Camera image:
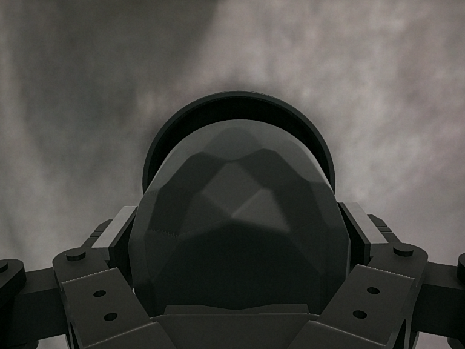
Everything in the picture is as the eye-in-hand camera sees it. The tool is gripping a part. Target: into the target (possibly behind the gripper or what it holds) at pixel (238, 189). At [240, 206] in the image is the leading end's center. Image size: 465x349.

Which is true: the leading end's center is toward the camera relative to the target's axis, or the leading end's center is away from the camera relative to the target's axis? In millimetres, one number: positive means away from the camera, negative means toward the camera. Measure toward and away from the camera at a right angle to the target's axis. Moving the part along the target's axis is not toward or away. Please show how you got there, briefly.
Leading end at [240, 206], target at [238, 189]
Gap along the axis ≈ 2.0 mm
Pushed straight in, it lands at [240, 205]
Its miss has a component of 15.9 px away from the camera
Scale that way ≈ 2.2 px/mm
Offset = 15.9 / 2.2 = 7.2 mm
So: 7.2
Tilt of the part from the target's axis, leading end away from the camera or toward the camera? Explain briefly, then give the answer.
Leading end at [240, 206]
50 mm back along its center line: [238, 268]
If it were straight, that would be at [239, 263]
The difference has a component of 4.3 px away from the camera
At about 2.91 px/mm, that's 4.3 / 2.91 = 1.5 mm
Its rear end leans asin(1.5 / 50) = 2° that way, so its leading end points toward the camera
So: Toward
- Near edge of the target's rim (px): [239, 96]
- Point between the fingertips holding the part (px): [239, 226]
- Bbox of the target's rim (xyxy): [147, 97, 329, 271]
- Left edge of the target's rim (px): [147, 188]
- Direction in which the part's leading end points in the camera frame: [0.03, -0.30, 0.95]
